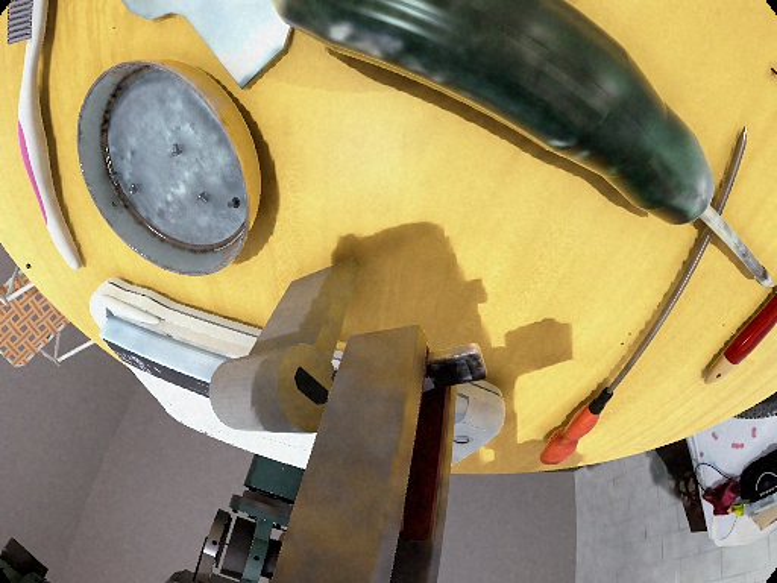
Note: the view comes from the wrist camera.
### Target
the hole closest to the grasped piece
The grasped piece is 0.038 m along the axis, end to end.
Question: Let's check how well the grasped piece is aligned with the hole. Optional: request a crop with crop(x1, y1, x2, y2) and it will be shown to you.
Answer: crop(240, 240, 500, 500)
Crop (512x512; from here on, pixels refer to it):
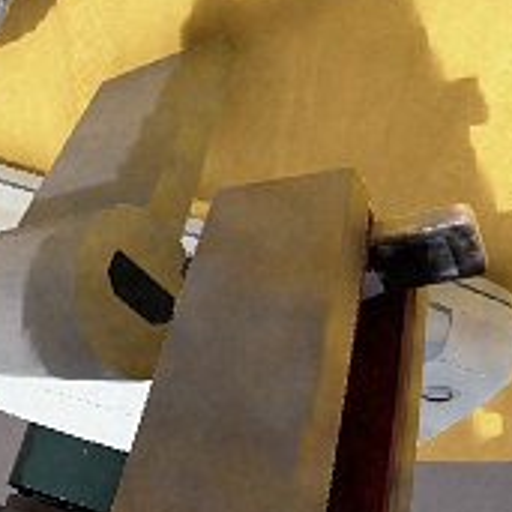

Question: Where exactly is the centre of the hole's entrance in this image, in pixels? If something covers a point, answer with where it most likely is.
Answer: (141, 292)

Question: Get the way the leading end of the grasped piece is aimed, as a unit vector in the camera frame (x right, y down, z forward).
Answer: [-0.90, 0.25, 0.37]

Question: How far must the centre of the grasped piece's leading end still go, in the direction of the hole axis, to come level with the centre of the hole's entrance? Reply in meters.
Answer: 0.0067 m

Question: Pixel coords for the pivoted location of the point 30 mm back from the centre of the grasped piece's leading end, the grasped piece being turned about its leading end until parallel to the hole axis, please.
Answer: (412, 256)

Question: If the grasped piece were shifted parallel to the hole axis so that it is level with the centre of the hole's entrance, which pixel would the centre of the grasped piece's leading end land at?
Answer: (162, 292)

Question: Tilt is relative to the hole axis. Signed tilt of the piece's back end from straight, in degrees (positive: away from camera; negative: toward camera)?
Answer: +5°

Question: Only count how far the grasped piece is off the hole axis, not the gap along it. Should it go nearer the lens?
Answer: Yes

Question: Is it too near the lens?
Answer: No
